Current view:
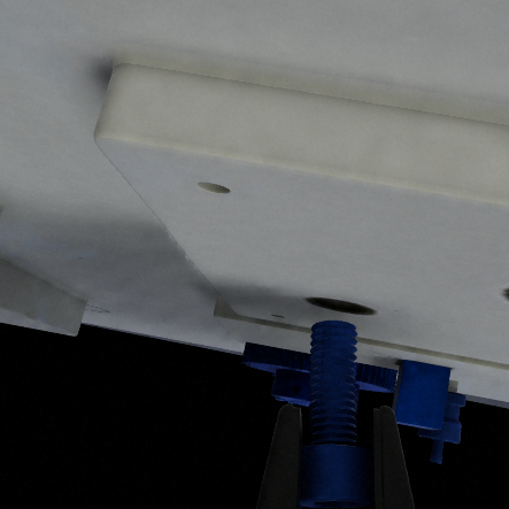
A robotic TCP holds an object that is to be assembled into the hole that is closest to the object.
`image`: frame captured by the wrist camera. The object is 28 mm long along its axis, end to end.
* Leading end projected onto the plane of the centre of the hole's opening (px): (338, 303)
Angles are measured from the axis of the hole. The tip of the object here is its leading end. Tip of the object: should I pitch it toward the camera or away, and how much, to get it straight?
Toward, 11°
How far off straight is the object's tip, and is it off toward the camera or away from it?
11°, away from the camera
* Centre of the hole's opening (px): (340, 306)
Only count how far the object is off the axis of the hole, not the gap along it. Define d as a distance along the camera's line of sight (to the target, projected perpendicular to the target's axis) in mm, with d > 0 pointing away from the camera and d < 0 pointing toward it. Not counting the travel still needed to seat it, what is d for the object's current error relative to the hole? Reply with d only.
-2.4
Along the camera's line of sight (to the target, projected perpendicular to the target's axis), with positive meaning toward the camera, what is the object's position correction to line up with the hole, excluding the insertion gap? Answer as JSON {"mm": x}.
{"mm": -2.4}
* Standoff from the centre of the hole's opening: 4.1 mm
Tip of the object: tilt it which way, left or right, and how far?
10° to the right
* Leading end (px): (334, 327)
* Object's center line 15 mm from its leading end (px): (334, 417)
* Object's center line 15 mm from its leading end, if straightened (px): (317, 418)
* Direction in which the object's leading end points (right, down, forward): [0.00, -0.88, 0.47]
